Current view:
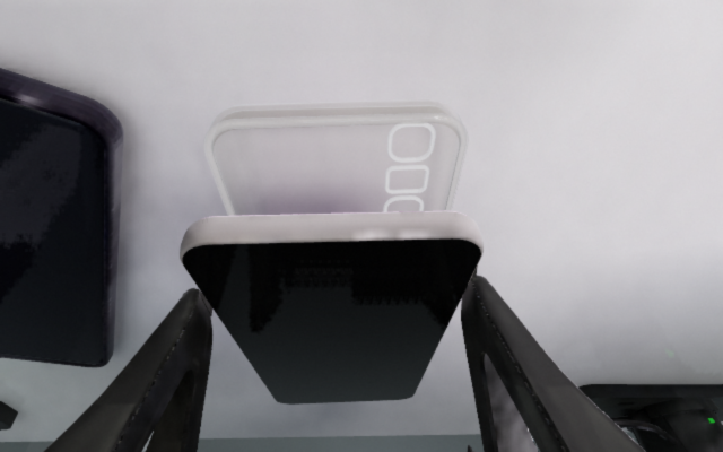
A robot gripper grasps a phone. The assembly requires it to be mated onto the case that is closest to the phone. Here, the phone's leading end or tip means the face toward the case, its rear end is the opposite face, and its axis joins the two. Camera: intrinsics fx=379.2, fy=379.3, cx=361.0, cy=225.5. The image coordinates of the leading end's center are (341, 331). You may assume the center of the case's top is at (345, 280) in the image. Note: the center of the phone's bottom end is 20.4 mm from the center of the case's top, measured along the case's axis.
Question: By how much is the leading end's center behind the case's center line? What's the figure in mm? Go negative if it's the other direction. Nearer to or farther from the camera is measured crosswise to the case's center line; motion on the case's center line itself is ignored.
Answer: 3.9

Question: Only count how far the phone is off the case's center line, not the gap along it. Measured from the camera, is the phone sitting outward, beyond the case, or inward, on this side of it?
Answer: Outward

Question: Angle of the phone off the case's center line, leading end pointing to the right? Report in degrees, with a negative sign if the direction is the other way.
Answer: 0.6

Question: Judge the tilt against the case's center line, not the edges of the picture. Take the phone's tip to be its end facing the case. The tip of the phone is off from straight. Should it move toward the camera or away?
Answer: away

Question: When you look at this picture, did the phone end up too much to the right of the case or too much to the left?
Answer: left

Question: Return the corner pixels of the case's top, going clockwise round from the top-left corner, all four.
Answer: (189, 122), (478, 113), (417, 354), (281, 361)

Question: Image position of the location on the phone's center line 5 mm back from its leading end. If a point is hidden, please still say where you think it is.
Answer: (341, 344)

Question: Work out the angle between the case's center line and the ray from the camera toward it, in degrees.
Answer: 55.9°

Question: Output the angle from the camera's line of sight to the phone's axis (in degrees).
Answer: 68.1°

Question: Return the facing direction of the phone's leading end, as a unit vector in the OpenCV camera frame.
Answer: [-0.04, -0.79, 0.61]

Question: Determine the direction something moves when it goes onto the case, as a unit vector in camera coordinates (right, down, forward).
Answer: [-0.05, -0.74, 0.67]

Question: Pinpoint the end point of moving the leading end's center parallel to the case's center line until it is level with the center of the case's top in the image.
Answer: (340, 286)

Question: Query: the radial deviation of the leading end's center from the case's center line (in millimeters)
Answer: 4.4 mm
